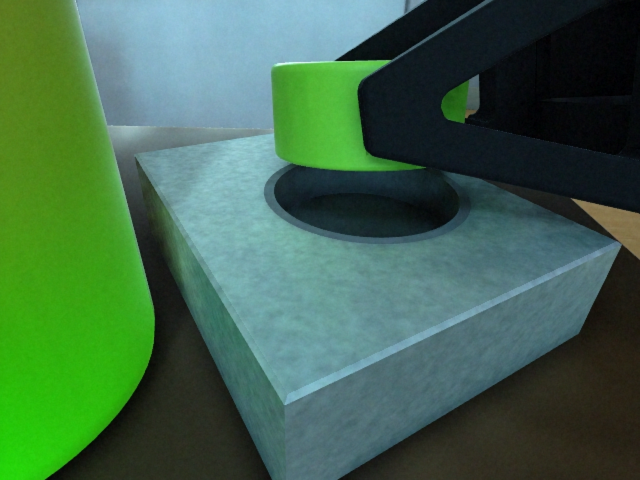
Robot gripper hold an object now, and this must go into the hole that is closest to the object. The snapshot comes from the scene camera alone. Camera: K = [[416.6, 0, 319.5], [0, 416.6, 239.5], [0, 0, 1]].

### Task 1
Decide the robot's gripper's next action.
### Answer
Swing the object's upper end 4° right and 9° closer to the camera, pivoting on its lower end. Shift the object 0.9 mm right and 4.0 mm closer to the camera. Then push it straight in.
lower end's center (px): [365, 151]
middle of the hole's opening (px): [365, 189]
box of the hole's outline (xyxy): [274, 157, 460, 237]
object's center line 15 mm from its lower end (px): [367, 92]
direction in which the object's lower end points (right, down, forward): [0.01, 0.93, 0.38]
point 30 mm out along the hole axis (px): [377, 71]
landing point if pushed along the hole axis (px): [363, 183]
